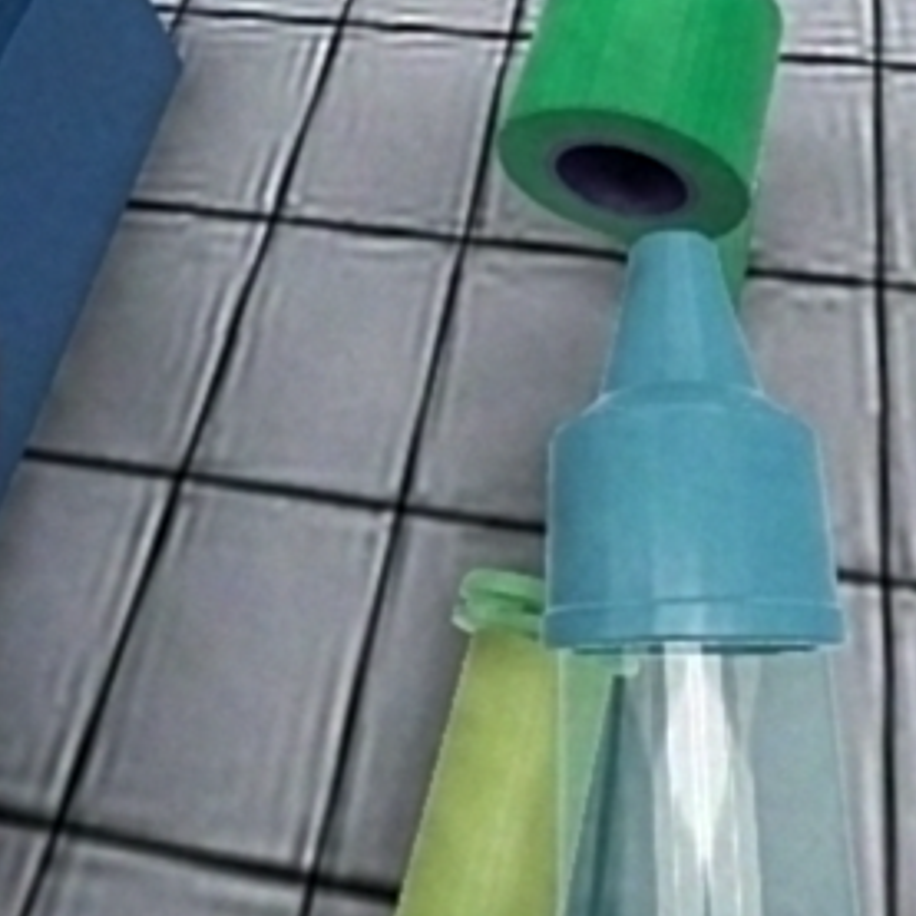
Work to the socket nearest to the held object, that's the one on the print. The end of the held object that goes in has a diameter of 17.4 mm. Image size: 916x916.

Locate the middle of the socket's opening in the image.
(620,180)
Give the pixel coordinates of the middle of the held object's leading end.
(672,243)
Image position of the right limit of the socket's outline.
(687,198)
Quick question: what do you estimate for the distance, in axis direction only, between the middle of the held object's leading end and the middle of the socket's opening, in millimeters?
10.0 mm
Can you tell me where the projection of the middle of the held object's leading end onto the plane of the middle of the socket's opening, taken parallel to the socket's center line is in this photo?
(686,179)
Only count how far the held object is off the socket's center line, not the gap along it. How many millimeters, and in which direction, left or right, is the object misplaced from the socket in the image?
9.1 mm, right
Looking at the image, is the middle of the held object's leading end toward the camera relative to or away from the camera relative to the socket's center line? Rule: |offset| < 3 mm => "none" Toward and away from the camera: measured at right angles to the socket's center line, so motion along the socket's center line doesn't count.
Toward
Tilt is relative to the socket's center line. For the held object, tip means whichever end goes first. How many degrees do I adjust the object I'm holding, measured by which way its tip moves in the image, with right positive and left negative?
15°
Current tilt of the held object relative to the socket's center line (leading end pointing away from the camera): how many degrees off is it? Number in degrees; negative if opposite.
-4
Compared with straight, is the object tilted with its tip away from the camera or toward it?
It's tilted with its tip toward the camera.
